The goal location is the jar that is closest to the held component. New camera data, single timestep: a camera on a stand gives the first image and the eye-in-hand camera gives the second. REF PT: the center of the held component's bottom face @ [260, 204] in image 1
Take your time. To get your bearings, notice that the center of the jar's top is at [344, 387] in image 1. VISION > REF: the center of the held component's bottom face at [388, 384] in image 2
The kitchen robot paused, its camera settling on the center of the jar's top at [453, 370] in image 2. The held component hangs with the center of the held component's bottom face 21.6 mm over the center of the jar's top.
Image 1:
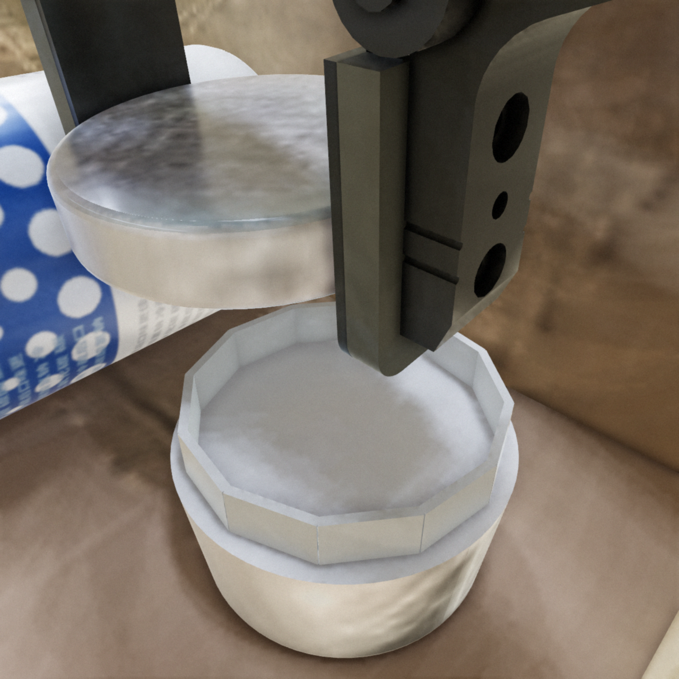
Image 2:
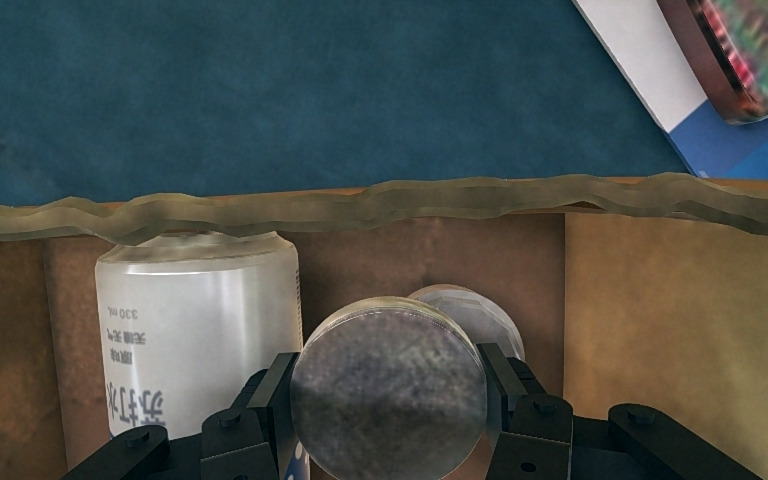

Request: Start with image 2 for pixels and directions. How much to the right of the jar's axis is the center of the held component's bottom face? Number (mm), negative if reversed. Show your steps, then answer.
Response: Leading end at [388, 384], jar at [453, 370]
Gap along the axis ≈ 21.6 mm
Pushed straight on, it lands at [389, 360]
Its miss has a component of 61.5 px left
Scale that way ≈ 2.86 px/mm
Offset = 61.5 / 2.86 = 21.5 mm
=> -21.5
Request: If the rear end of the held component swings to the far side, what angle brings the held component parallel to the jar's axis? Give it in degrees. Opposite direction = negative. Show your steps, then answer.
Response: If it were straight, the held component would be seen about 23° from end-on
It's seen about 26° from end-on
Its rear end leans 26 - 23 = 3° to the far side, so its leading end points to the near side
=> -3
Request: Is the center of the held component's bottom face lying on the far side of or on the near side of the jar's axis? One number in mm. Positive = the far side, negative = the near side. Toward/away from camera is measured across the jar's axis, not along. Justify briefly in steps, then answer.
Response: Image 2: leading end at [388, 384], jar at [453, 370]
Image 1: leading end at [260, 204], jar at [344, 387]
Let g be the gap along the axis, d the offset away from image 2's camera, and s the offset to the right in image 2
s ≈ -21.5 mm
In image 2 it looks -1.7 mm out along the axis: 0.37 g + 0.91 d + 0.16 s = -1.7
In image 1 it looks 28.4 mm out along the axis: 0.76 g - 0.53 d - 0.39 s = 28.4
Solving: g = 21.6 mm, d = -6.9 mm
=> -6.9
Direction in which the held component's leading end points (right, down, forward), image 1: [0.04, 0.77, 0.64]
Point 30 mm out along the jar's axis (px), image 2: [466, 409]
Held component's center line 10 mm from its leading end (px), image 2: [388, 401]
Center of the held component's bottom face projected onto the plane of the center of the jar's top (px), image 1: [270, 319]
